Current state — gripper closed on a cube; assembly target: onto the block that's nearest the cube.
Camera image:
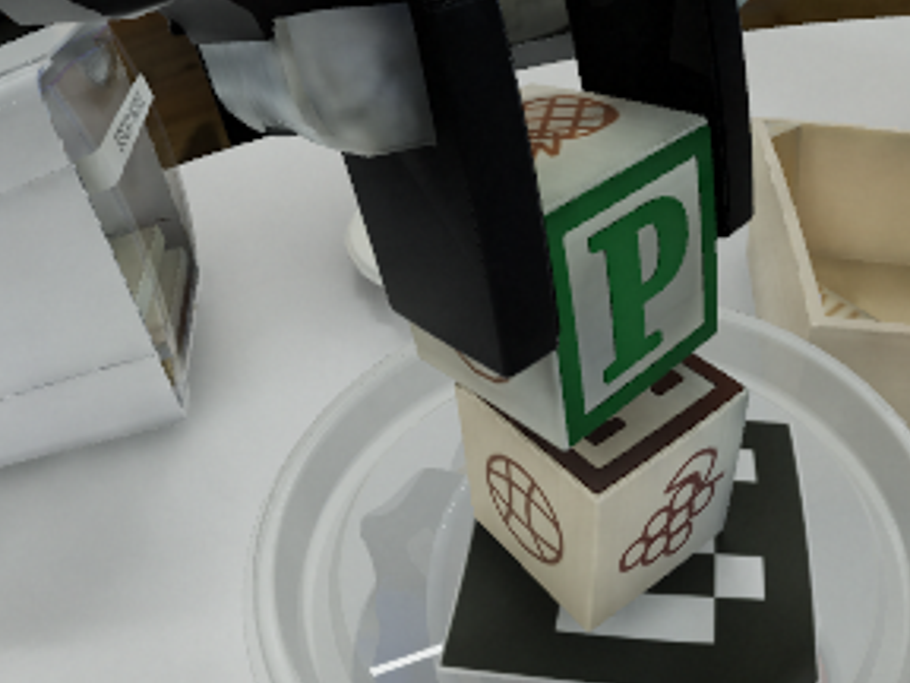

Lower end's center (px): x=566, y=345
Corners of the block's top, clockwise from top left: x=449, y=378, x=602, y=292, x=754, y=386, x=596, y=501
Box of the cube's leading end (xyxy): [415, 264, 720, 456]
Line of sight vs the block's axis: 49.9°
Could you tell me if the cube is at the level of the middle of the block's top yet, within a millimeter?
No
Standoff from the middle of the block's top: 4.7 mm
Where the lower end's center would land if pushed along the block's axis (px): x=567, y=372
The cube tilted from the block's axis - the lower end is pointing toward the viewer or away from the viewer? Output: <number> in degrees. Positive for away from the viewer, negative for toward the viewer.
-1.4
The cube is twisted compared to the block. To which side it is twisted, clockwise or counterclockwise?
Counterclockwise
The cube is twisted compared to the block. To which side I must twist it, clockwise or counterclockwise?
Clockwise
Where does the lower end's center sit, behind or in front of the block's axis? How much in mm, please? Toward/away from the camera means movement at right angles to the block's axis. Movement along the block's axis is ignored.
Behind, 1.8 mm
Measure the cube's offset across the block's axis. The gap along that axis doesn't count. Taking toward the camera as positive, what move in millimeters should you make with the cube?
1.8 mm
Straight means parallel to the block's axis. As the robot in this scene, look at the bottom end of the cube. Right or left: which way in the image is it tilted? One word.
right
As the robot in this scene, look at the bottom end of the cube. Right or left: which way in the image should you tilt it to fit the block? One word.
left
